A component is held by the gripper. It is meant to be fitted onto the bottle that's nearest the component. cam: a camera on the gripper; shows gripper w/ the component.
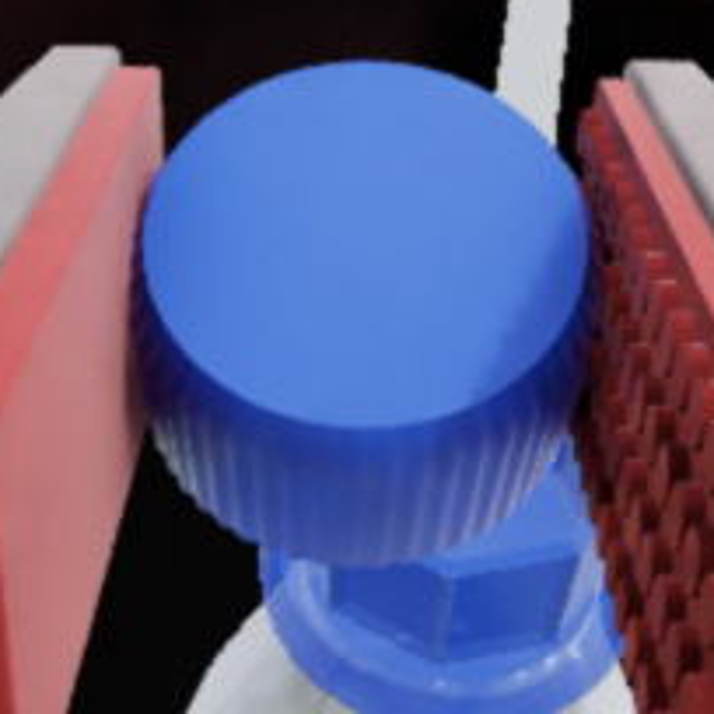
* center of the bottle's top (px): (470, 439)
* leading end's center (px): (357, 373)
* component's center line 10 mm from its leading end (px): (361, 291)
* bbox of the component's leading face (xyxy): [144, 200, 572, 567]
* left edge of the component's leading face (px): (147, 352)
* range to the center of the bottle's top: 11.1 cm
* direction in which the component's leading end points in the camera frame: [0.04, 0.39, 0.92]
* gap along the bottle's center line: 0.007 m
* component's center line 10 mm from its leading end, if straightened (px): (363, 271)
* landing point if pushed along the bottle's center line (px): (353, 434)
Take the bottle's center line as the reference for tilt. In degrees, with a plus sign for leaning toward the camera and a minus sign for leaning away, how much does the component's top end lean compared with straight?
+9°
